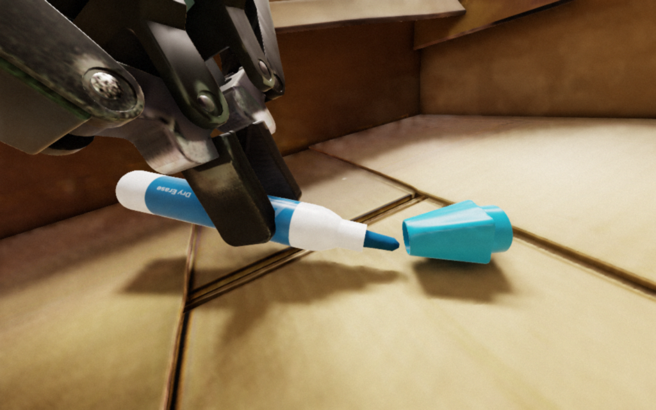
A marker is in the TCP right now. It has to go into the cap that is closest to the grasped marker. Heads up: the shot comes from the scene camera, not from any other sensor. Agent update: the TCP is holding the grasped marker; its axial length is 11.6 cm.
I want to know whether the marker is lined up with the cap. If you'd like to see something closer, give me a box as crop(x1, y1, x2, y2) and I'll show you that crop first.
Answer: crop(330, 180, 450, 300)
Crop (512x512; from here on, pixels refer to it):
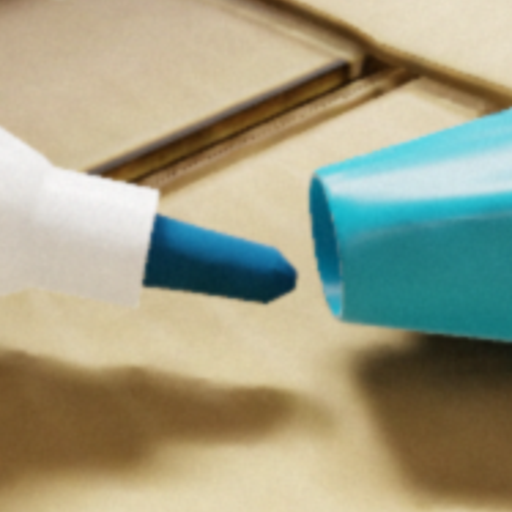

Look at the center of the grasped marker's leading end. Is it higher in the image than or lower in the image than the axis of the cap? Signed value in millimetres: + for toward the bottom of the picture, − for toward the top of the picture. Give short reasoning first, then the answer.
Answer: Leading end at (295, 280), cap at (325, 245)
Gap along the axis ≈ 2.5 mm
Pushed straight in, it lands at (327, 277)
Its miss has a component of 32.5 px toward the bottom of the picture
Scale that way ≈ 12.71 px/mm
Offset = 32.5 / 12.71 = 2.6 mm
So: +2.6

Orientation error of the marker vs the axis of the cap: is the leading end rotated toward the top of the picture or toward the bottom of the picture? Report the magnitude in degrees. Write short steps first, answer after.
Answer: Leading end at (295, 280)
20 mm back along its center line: (55, 229)
If it were straight, that would be at (52, 304)
The difference has a component of 73.4 px toward the top of the picture
At about 11.92 px/mm, that's 73.4 / 11.92 = 6.2 mm
Its back end leans asin(6.2 / 20) = 18° that way, so its leading end points toward the bottom of the picture
So: 18 degrees down

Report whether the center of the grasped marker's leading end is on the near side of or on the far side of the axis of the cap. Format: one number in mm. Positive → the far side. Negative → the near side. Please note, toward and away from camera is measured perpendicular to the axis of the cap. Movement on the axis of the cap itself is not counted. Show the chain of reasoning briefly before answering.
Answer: Leading end at (295, 280), cap at (325, 245)
Gap along the axis ≈ 2.5 mm
Pushed straight in, it lands at (327, 277)
Its miss has a component of 2.9 px to the far side
Scale that way ≈ 2.05 px/mm
Offset = 2.9 / 2.05 = 1.4 mm
So: +1.4

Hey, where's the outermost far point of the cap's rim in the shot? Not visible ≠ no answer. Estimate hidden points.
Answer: (314, 247)

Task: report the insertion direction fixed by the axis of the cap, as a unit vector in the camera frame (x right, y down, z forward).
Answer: [0.98, -0.13, -0.16]

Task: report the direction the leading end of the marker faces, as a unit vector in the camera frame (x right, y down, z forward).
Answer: [0.96, 0.18, -0.21]

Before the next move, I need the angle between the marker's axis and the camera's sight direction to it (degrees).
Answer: 83
